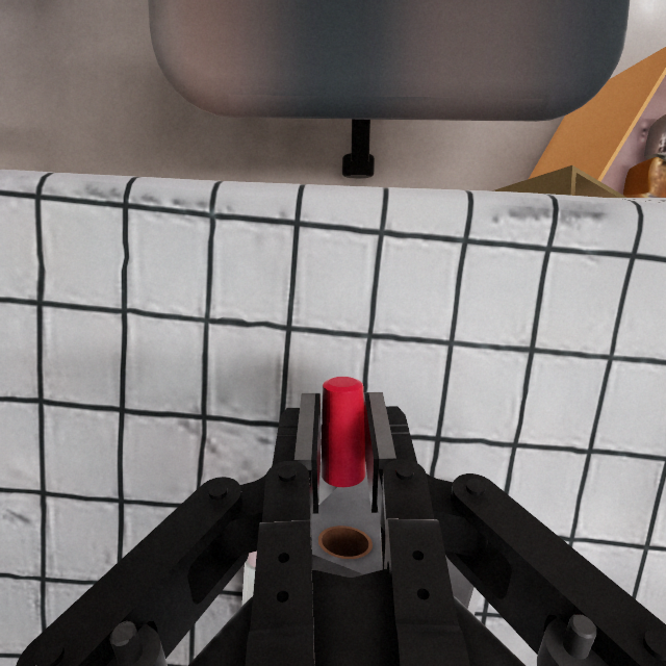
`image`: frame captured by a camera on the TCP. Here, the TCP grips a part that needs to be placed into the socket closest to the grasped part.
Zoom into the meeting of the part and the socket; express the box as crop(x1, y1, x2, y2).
crop(190, 350, 460, 620)
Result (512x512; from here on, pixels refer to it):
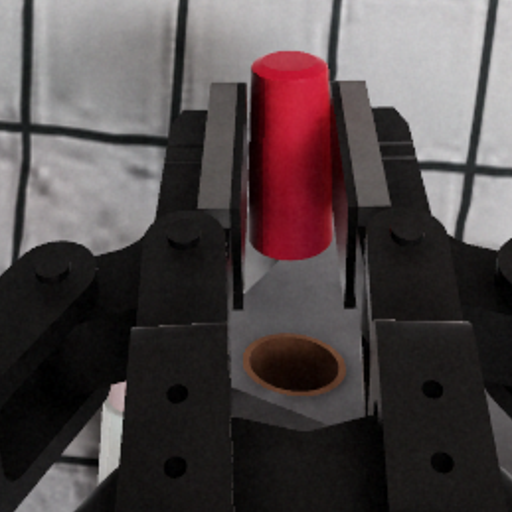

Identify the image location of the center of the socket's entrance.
[294, 363]

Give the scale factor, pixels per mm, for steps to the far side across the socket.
3.1

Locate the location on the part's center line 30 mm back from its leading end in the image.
[289, 95]

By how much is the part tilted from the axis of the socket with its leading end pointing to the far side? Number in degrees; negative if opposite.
+7

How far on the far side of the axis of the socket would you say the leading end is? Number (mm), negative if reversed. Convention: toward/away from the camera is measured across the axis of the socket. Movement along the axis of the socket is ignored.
+5.4

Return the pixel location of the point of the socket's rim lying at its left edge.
[249, 357]

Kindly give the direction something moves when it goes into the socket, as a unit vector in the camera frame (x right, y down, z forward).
[-0.09, 0.98, 0.18]

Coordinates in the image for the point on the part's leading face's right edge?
[333, 239]

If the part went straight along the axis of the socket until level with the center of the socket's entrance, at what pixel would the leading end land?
[279, 344]

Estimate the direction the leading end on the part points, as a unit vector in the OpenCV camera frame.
[0.01, 0.96, 0.29]

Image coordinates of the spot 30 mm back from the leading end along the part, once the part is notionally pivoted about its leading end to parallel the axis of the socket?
[304, 89]

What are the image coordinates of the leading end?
[290, 237]

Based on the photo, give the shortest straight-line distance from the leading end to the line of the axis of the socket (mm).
6.2 mm
